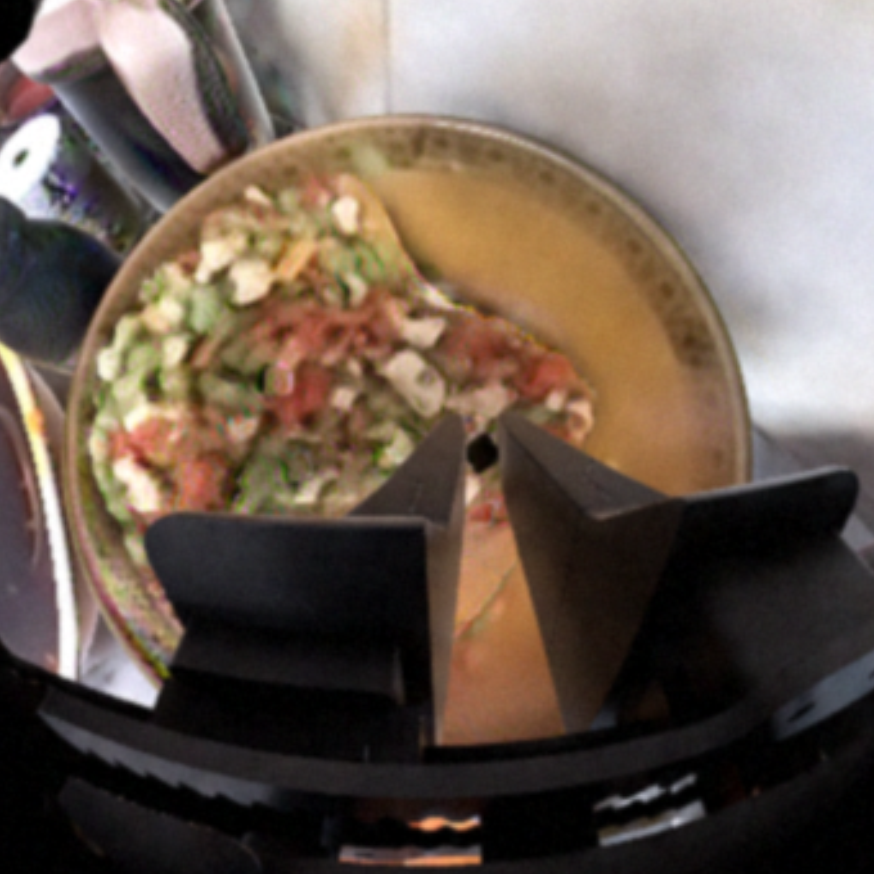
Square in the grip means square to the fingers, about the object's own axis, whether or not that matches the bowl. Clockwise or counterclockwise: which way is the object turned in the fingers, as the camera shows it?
counterclockwise
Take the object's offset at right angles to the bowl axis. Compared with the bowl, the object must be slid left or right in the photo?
Left
